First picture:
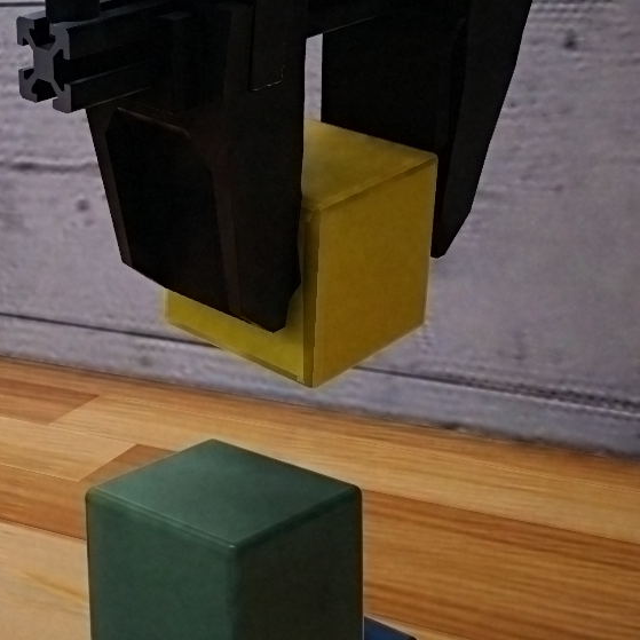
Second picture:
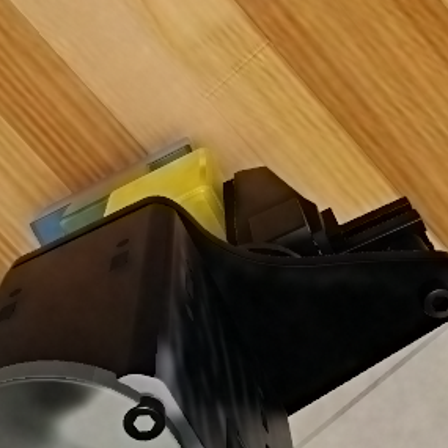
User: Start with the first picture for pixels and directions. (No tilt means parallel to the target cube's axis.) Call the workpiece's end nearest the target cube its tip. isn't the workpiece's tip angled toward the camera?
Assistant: no
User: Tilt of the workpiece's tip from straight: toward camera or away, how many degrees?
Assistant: Away, 12°
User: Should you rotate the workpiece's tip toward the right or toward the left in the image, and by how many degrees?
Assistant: Toward the right, 3°
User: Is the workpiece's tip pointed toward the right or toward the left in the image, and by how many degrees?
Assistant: Toward the left, 3°
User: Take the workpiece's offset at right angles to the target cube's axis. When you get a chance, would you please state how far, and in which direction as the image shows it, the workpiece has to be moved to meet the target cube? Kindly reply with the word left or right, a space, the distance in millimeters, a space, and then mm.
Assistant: left 11 mm
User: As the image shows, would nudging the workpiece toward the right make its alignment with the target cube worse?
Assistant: Yes
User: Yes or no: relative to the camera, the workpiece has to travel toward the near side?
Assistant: Yes
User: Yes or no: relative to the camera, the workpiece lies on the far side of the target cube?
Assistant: Yes
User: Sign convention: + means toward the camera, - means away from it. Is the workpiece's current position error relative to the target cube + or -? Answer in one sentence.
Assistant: The error is -.
